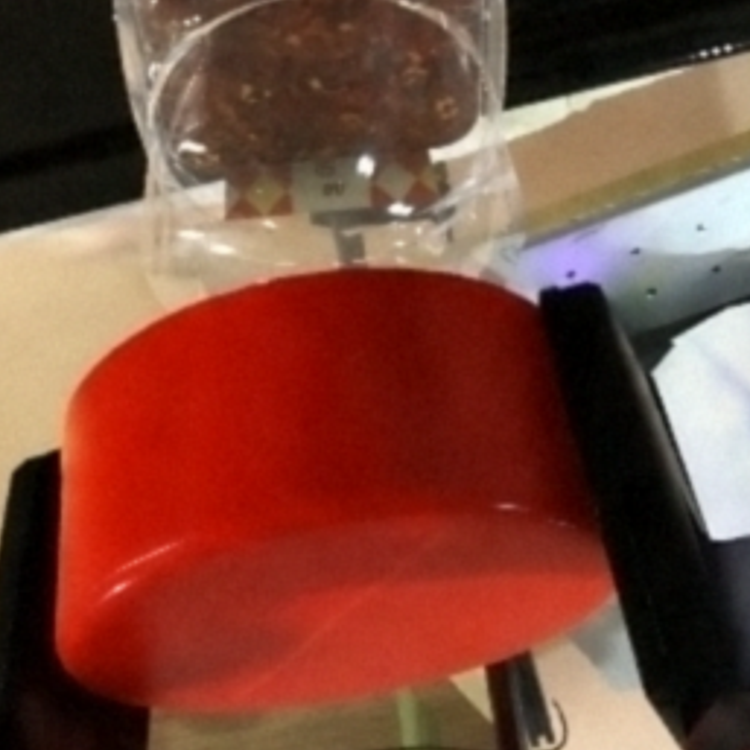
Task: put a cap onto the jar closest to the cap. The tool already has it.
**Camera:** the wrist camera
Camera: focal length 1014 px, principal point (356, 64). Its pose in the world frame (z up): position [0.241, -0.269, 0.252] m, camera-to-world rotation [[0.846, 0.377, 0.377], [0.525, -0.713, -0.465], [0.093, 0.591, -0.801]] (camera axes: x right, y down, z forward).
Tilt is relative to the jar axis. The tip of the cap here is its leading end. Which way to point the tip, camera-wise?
Away from the camera.
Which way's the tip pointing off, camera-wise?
Toward the camera.
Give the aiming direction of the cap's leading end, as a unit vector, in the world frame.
[-0.13, 0.10, -0.99]
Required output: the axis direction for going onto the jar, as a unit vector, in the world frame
[0.00, 0.00, -1.00]
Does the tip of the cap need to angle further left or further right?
Further right
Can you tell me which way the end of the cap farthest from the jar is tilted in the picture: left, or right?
Right
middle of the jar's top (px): (336, 248)
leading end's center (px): (326, 411)
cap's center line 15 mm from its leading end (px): (345, 552)
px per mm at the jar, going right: 7.7
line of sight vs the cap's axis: 64°
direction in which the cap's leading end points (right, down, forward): [-0.15, -0.70, 0.70]
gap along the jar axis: 24 mm
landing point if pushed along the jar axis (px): (313, 248)
